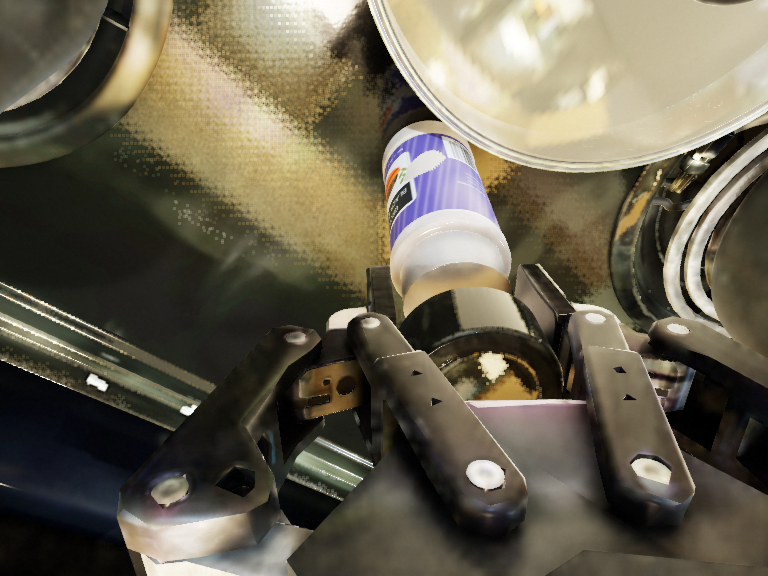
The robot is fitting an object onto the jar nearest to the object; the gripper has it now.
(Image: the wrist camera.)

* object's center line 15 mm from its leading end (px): (476, 383)
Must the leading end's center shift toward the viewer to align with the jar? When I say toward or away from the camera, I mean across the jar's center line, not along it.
no
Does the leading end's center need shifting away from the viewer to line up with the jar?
yes
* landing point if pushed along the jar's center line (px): (454, 292)
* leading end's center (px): (466, 349)
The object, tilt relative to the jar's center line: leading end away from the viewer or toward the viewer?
away
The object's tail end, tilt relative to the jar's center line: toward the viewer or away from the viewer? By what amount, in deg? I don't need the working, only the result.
11° toward
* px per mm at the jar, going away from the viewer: 2.0
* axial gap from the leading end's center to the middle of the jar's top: 25.6 mm
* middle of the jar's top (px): (458, 305)
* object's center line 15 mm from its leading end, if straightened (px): (475, 391)
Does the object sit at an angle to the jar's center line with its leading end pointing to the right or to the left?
left
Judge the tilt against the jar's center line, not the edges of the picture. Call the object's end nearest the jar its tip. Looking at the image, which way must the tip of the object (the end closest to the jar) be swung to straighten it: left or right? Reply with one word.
right
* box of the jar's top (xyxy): [403, 262, 513, 342]
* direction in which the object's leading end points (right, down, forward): [-0.04, -0.50, 0.86]
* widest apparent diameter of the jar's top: 111 px
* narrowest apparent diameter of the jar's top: 78 px
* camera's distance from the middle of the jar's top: 17.1 cm
